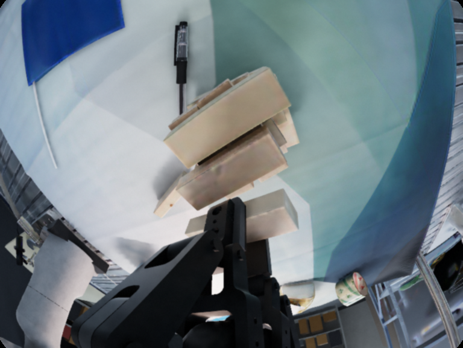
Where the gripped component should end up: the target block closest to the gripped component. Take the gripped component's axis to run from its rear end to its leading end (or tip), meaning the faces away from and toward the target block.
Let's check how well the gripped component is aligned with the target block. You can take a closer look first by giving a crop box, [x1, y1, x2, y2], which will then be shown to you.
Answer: [130, 80, 340, 290]
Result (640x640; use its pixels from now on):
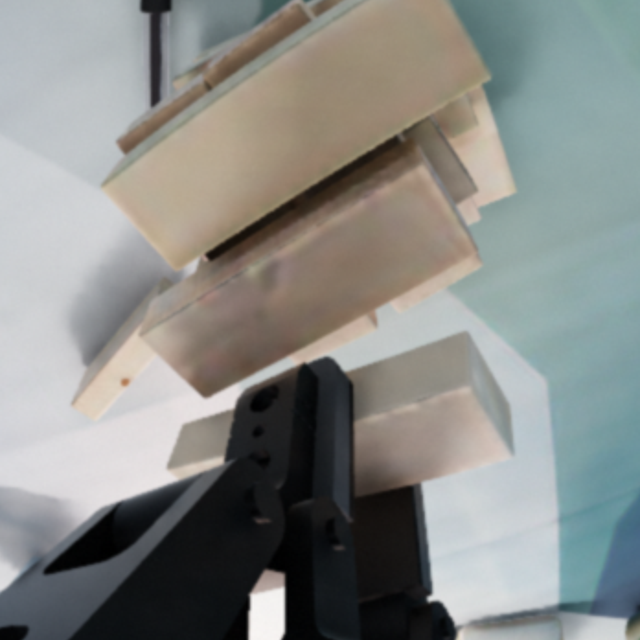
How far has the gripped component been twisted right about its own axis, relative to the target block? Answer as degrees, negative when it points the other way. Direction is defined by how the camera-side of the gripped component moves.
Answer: 2
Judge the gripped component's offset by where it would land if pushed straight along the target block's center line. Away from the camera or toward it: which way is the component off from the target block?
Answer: away
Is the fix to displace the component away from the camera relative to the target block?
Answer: No
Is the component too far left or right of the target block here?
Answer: right
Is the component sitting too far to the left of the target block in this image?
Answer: No
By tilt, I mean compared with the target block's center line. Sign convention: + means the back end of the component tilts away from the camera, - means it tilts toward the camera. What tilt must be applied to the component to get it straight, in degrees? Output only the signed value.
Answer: -4
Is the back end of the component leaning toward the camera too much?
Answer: No
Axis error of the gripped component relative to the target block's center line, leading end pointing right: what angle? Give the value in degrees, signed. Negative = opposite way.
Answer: 9
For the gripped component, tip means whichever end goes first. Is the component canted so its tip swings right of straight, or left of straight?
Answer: Right
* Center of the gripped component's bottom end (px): [335, 417]
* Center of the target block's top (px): [299, 297]
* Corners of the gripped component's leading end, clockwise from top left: [181, 422], [467, 327], [511, 404], [240, 477]
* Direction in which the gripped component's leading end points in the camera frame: [0.16, -0.61, 0.78]
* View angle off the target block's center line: 35 deg
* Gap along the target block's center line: 10.2 mm
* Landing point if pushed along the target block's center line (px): [334, 387]
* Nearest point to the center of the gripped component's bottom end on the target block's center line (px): [298, 326]
